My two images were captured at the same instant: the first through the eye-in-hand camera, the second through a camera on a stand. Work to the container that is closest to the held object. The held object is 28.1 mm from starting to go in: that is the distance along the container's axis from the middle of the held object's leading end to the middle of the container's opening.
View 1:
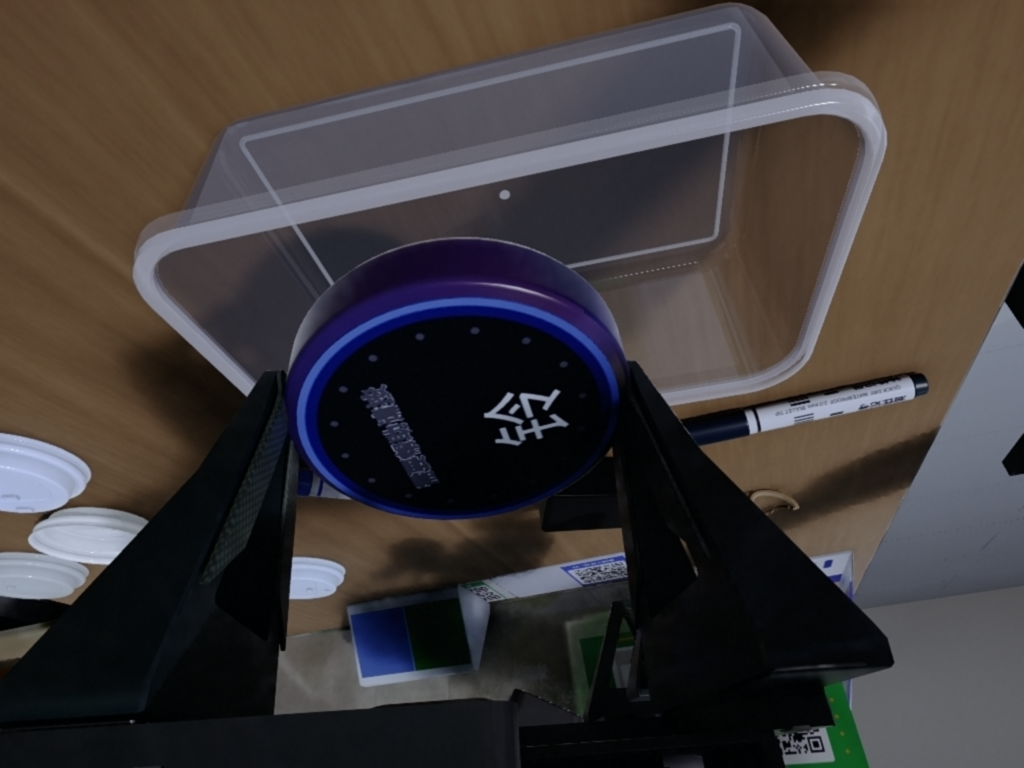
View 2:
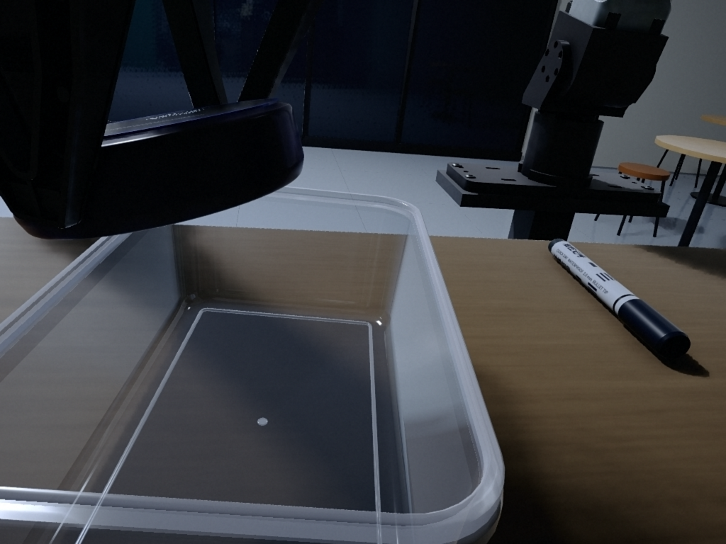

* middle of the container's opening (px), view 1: (518, 334)
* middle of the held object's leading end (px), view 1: (459, 368)
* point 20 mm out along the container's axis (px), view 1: (524, 386)
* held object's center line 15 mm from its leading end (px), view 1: (460, 408)
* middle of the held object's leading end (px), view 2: (174, 194)
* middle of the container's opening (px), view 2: (267, 269)
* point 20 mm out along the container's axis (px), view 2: (269, 213)
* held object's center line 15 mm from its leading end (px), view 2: (159, 142)
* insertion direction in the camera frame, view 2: [-0.11, 0.90, 0.43]
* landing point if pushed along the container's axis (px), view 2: (178, 279)
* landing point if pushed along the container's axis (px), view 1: (456, 288)

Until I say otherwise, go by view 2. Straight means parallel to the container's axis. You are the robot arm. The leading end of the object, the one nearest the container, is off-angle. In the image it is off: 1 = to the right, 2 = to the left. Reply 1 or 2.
1

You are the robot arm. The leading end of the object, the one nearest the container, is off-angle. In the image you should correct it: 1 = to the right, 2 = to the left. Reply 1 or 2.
2

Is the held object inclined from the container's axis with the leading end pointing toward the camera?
yes

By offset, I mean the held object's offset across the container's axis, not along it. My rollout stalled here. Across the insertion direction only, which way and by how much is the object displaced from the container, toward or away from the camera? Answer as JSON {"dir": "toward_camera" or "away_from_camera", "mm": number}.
{"dir": "toward_camera", "mm": 7}

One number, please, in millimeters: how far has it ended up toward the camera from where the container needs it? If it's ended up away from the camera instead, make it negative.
+7 mm

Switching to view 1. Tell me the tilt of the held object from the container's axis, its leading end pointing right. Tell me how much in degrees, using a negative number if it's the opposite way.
-1
